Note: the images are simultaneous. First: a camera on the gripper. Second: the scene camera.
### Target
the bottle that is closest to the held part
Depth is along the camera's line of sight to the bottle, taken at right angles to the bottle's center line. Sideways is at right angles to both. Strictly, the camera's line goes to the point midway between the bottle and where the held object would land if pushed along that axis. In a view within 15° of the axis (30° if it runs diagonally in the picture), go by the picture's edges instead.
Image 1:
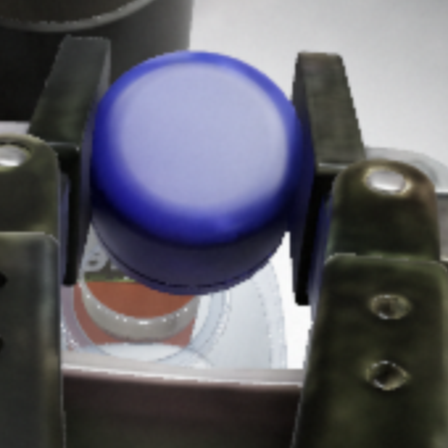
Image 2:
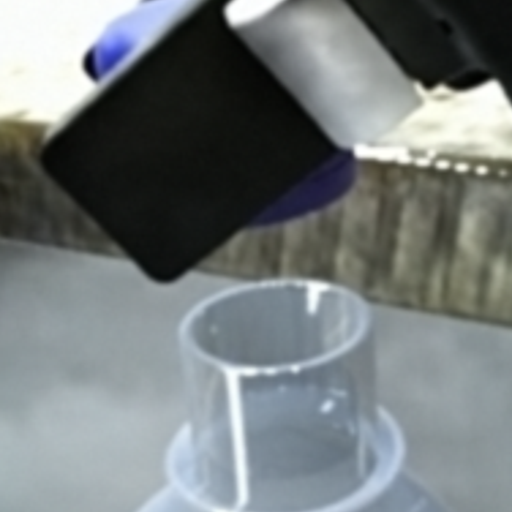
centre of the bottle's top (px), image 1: [144, 257]
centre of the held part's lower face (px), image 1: [190, 200]
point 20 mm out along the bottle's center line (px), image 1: [147, 210]
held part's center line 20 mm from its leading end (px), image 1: [196, 143]
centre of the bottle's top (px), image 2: [276, 324]
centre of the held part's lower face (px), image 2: [236, 179]
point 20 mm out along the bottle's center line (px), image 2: [260, 173]
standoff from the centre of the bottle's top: 17 mm
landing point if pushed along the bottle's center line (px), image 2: [251, 303]
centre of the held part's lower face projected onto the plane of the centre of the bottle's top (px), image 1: [183, 242]

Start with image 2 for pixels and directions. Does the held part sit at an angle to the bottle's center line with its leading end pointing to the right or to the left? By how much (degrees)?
left, 1°

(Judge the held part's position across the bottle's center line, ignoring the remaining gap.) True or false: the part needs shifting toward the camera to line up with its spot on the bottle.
True

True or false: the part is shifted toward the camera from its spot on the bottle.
False

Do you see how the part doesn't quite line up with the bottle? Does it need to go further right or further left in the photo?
It needs to go further right.
